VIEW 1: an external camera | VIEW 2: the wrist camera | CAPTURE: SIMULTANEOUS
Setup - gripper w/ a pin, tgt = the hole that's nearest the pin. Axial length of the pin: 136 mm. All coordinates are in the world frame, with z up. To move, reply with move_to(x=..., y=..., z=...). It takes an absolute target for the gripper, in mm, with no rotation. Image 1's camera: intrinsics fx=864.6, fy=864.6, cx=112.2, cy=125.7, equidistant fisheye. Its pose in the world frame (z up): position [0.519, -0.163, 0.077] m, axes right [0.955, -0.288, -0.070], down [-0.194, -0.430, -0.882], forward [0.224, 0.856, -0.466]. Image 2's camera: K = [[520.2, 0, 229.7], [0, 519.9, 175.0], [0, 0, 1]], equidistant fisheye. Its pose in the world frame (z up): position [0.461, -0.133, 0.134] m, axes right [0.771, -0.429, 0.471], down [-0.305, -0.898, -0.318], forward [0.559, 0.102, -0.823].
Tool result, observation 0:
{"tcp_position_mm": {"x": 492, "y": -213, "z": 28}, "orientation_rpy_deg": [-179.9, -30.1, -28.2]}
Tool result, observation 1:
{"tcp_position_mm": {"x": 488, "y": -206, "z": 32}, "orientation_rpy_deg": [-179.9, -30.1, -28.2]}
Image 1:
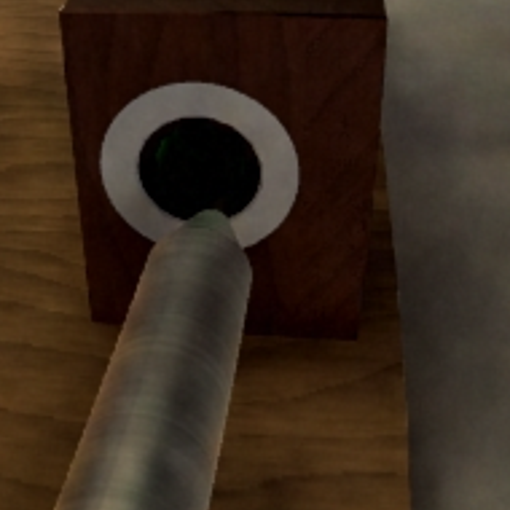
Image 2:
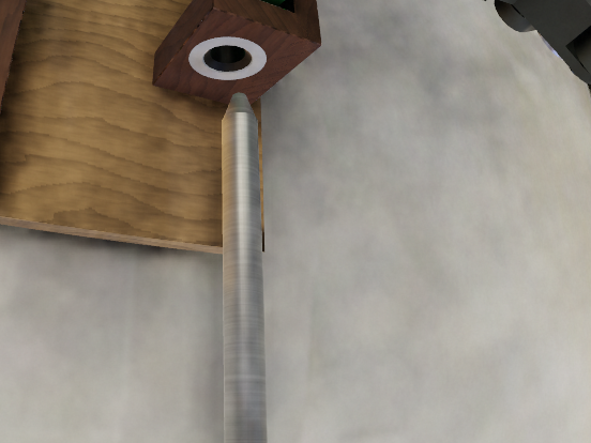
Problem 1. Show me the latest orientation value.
[-179.9, -30.1, -28.2]
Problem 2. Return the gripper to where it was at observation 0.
move_to(x=492, y=-213, z=28)
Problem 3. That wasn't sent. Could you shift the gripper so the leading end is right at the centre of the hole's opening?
move_to(x=491, y=-195, z=31)
